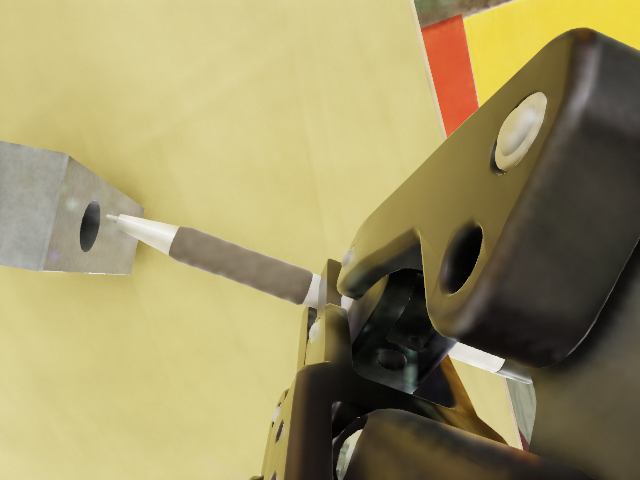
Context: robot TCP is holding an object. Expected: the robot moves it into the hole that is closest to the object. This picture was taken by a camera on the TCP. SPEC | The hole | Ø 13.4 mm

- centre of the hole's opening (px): [90, 226]
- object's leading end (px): [106, 216]
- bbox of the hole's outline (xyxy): [79, 200, 100, 252]
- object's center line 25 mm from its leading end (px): [197, 249]
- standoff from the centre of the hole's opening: 0.0023 m
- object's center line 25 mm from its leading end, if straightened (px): [202, 233]
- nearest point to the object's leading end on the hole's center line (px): [99, 227]
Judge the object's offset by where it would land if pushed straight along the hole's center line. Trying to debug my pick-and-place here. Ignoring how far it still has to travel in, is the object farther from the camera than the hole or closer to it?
Farther
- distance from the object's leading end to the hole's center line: 0.0051 m
